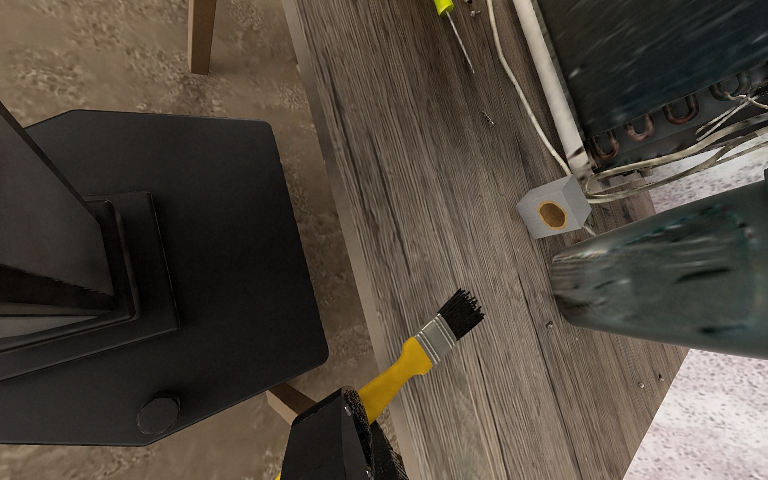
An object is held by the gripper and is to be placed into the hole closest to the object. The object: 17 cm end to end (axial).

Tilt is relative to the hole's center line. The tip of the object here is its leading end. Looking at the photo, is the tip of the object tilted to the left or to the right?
To the right.

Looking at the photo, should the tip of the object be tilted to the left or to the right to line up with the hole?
To the left.

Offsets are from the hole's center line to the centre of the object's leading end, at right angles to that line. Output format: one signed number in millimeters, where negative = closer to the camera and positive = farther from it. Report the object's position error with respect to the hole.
-10

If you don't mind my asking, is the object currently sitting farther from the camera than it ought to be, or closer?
closer

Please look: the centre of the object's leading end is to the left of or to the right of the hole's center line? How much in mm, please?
11 mm left

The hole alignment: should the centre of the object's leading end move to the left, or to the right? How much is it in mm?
11 mm right

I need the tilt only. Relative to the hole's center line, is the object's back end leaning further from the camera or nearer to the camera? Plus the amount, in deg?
7° further

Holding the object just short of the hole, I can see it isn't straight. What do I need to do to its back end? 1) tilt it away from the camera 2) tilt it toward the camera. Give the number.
2
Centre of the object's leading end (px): (472, 302)
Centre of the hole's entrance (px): (552, 215)
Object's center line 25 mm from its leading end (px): (451, 322)
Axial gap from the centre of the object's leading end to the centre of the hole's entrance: 176 mm
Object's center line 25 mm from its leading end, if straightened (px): (456, 323)
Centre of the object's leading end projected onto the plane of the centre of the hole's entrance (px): (548, 203)
